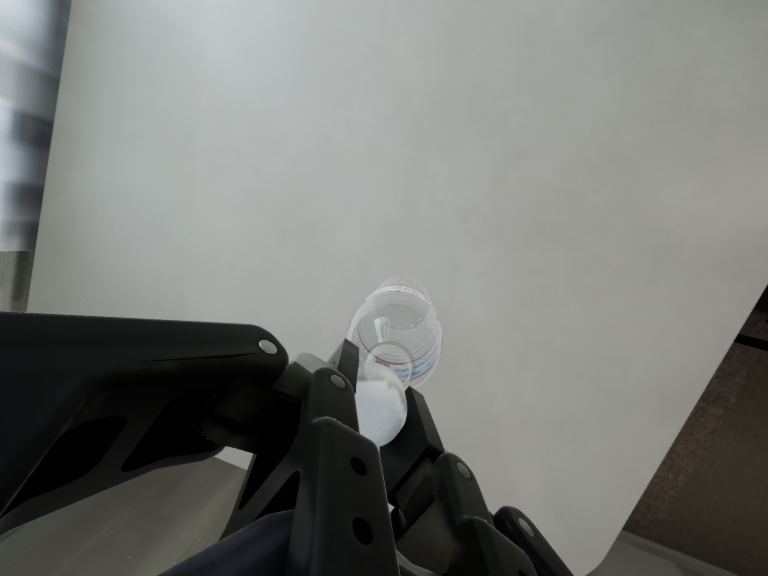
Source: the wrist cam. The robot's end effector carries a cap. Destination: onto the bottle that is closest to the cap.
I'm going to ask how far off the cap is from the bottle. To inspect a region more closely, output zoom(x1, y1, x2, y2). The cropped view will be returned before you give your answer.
zoom(300, 300, 470, 470)
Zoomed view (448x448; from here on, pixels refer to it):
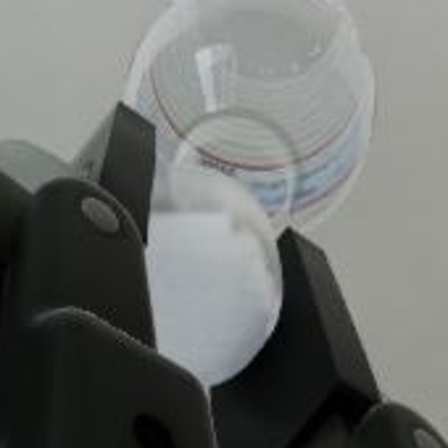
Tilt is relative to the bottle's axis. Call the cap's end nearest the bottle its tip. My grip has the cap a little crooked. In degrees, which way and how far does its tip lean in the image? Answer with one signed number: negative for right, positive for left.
9°
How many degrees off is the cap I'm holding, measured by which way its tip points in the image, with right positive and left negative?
-9°
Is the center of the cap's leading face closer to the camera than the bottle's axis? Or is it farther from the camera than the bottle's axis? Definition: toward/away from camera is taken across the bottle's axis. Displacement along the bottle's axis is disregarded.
Closer
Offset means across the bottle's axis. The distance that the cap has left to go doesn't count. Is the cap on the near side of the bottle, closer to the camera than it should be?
Yes
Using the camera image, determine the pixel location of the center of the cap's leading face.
(177, 256)
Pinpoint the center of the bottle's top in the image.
(229, 198)
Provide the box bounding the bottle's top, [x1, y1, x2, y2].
[168, 139, 290, 256]
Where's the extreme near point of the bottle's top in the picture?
(243, 141)
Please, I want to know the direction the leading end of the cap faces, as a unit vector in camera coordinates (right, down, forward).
[-0.06, -0.14, 0.99]
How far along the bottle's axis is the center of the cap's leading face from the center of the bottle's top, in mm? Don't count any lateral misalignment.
29.5 mm
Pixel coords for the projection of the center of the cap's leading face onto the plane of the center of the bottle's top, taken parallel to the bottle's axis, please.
(203, 173)
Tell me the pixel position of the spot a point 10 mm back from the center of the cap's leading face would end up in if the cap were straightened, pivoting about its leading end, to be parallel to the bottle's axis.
(165, 295)
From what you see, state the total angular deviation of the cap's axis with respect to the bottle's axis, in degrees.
9
